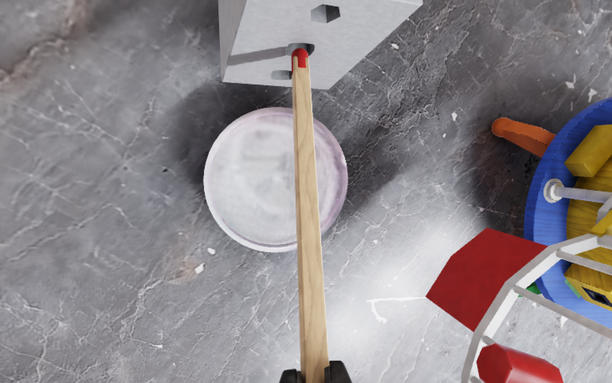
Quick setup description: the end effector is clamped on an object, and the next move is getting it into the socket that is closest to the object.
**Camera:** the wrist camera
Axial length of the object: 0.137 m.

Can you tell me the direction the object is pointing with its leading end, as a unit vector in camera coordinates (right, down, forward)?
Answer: [-0.04, -0.87, 0.50]

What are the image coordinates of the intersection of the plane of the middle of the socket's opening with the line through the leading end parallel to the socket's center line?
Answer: (299, 47)

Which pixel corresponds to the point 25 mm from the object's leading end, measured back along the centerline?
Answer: (301, 94)

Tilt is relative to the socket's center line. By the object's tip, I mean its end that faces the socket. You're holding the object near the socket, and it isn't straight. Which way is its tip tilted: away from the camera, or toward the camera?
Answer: away

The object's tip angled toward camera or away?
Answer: away

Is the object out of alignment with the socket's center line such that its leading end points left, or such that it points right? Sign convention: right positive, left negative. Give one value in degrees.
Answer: +0.3

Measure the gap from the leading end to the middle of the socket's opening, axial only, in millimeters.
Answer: 2

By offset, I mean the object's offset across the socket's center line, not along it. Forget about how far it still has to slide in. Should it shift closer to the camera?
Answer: No

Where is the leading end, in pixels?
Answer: (299, 51)

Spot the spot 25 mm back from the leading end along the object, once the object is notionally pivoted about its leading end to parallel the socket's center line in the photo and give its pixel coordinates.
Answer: (302, 109)

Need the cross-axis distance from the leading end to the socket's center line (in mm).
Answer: 2
